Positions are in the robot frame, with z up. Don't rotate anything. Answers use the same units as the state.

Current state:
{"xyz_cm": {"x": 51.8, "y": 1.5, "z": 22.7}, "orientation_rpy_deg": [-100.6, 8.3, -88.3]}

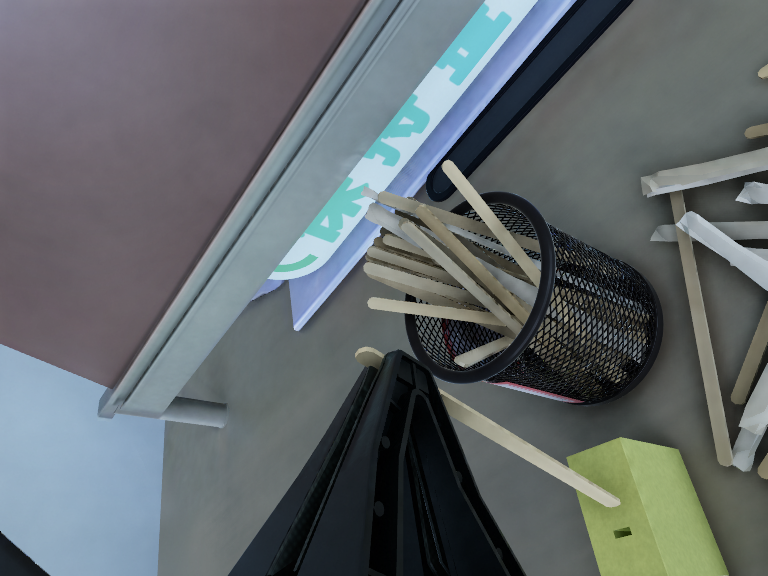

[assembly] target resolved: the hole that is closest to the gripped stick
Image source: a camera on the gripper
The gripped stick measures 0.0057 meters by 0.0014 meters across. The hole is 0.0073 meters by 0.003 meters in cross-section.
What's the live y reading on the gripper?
1.5
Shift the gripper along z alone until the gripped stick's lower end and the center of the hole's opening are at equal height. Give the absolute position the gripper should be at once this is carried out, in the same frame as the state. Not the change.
{"x": 51.8, "y": 1.5, "z": 22.2}
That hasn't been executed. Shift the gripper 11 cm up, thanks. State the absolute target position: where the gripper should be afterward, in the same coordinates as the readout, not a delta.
{"x": 51.8, "y": 1.5, "z": 33.7}
